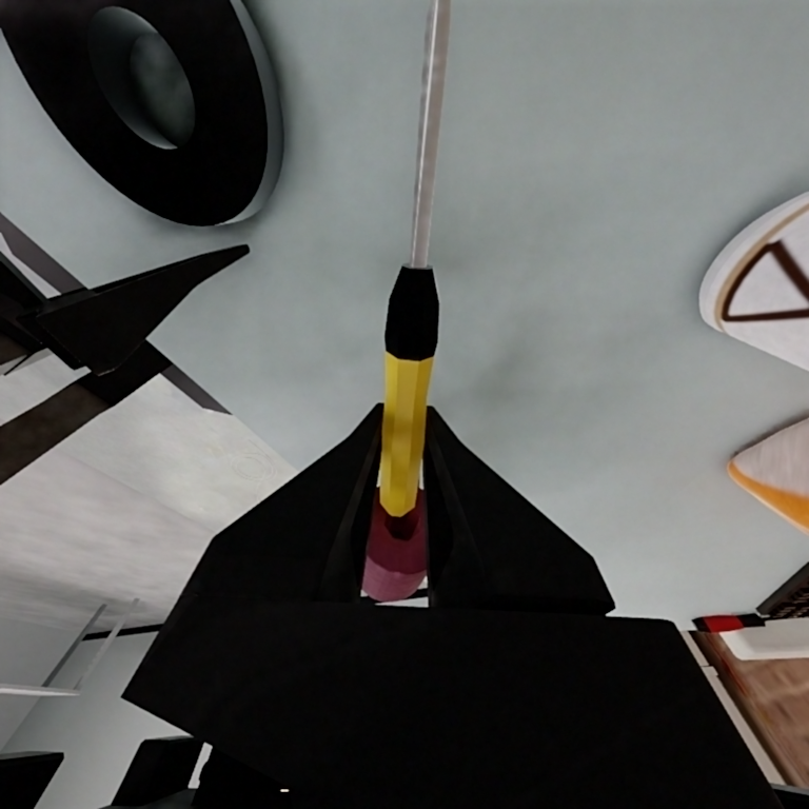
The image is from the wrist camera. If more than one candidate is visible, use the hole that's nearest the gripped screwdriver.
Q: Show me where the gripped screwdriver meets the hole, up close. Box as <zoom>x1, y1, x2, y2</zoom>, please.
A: <zoom>320, 410, 450, 540</zoom>
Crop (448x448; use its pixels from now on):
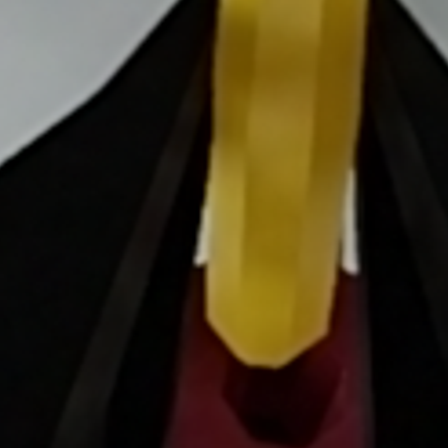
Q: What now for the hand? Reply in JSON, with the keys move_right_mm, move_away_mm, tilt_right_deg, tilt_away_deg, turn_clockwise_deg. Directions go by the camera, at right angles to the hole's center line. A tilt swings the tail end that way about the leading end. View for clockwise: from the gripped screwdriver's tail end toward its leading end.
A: {"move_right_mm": 5.5, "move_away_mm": -5.7, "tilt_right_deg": 8, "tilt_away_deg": 2, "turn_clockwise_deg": 0}
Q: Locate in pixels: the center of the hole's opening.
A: (285, 383)
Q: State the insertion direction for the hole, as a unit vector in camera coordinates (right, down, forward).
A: [-0.20, 0.76, 0.62]
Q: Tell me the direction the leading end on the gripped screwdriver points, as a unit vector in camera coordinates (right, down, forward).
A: [-0.06, 0.78, 0.62]
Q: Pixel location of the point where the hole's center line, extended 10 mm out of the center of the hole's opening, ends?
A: (298, 351)
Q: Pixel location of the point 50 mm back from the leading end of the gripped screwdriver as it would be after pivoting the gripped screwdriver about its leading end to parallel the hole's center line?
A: (338, 129)
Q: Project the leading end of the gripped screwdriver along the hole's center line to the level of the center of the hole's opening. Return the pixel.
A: (265, 338)
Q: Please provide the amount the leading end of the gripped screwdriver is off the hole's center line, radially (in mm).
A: 8 mm
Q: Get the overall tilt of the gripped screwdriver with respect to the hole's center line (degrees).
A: 8°
